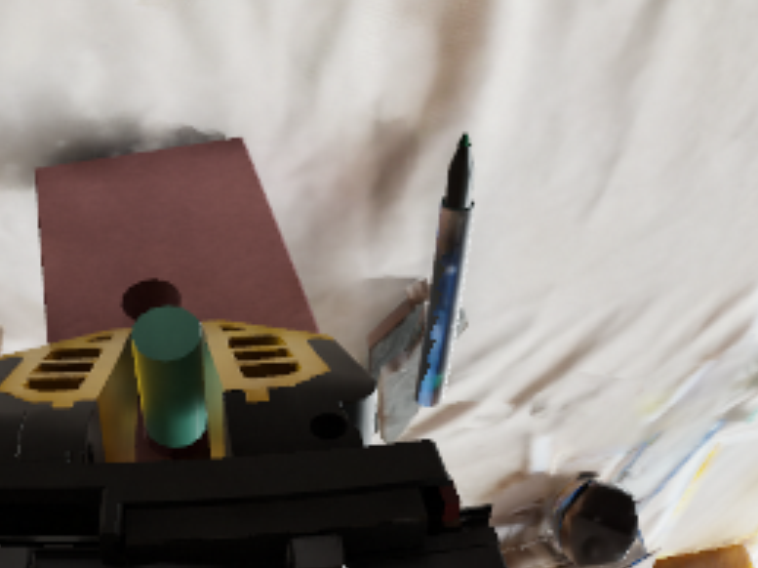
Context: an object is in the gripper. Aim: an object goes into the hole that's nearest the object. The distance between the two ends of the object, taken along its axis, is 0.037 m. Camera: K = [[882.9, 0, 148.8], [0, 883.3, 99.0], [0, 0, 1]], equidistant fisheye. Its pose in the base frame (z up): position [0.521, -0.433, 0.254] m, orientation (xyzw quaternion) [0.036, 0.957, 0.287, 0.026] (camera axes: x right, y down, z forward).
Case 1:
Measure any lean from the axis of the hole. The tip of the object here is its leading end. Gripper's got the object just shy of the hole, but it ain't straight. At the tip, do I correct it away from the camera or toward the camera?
Toward
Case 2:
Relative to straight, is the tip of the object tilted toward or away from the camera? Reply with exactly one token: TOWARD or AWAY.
AWAY
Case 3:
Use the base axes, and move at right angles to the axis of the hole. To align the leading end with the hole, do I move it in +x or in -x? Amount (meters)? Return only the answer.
-x, 0.0004 m
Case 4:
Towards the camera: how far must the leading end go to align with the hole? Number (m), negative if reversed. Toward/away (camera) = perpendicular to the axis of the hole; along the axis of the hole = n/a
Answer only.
-0.0003
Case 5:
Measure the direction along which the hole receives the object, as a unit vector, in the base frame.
[0.00, 1.00, 0.00]
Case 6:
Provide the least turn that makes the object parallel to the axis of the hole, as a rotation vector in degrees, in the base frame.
[4, 0, 1]
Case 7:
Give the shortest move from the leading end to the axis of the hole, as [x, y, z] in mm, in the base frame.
[-0.4, 0.0, -0.4]
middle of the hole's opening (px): (178, 430)
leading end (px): (175, 421)
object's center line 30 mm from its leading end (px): (168, 351)
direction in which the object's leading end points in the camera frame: [0.07, 0.79, 0.61]
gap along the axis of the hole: 0.0042 m
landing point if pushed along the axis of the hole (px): (176, 431)
